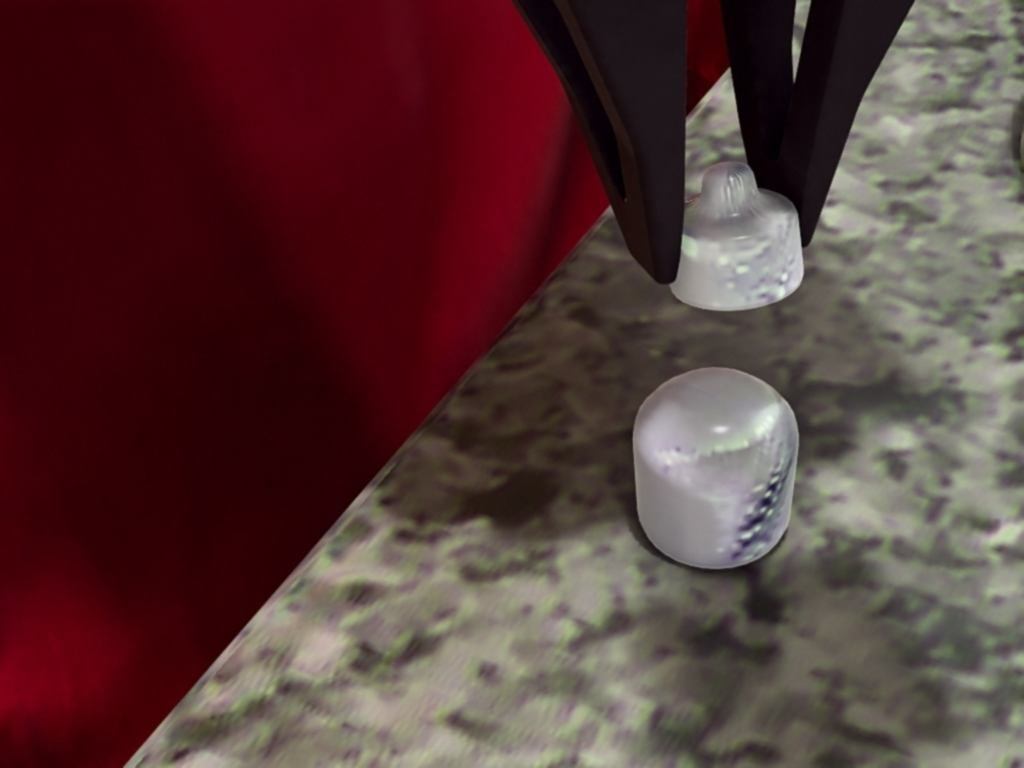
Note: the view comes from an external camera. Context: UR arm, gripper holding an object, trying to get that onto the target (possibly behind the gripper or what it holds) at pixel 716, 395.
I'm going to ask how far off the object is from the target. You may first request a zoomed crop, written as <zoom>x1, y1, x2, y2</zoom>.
<zoom>610, 130, 1000, 520</zoom>
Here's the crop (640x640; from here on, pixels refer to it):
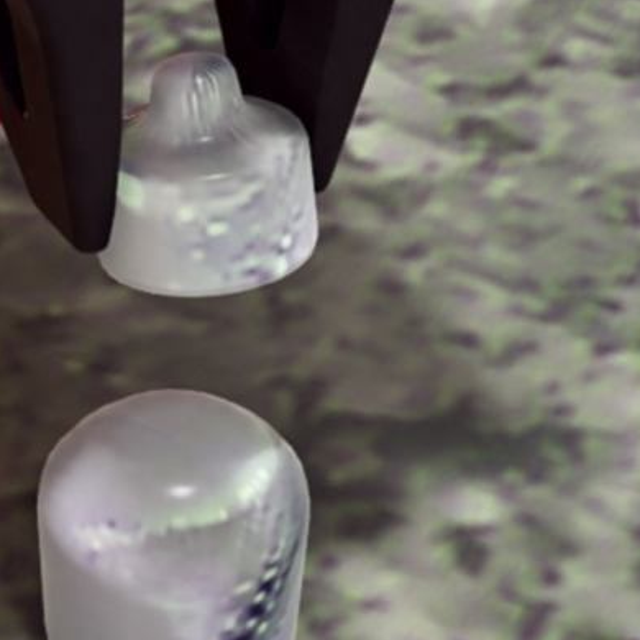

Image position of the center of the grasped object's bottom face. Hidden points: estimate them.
(207, 250)

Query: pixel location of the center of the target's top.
(174, 436)

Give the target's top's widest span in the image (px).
159

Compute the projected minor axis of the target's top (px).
104

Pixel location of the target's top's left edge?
(94, 433)

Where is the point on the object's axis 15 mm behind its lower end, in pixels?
(196, 117)

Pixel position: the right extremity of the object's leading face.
(318, 242)

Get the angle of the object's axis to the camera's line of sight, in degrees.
64

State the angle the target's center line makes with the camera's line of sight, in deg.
48

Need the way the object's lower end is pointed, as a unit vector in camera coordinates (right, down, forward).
[0.12, 0.87, 0.48]

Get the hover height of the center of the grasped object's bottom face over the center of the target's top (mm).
23.2

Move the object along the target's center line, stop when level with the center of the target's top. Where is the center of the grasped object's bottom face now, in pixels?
(202, 418)

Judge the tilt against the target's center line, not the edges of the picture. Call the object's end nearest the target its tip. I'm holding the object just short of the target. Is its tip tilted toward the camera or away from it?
Toward the camera.

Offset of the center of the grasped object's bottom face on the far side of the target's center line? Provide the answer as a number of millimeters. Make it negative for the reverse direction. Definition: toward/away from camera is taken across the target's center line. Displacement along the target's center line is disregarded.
+3.0

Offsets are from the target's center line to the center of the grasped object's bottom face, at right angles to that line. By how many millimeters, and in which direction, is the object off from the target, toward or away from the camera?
3.0 mm away from the camera
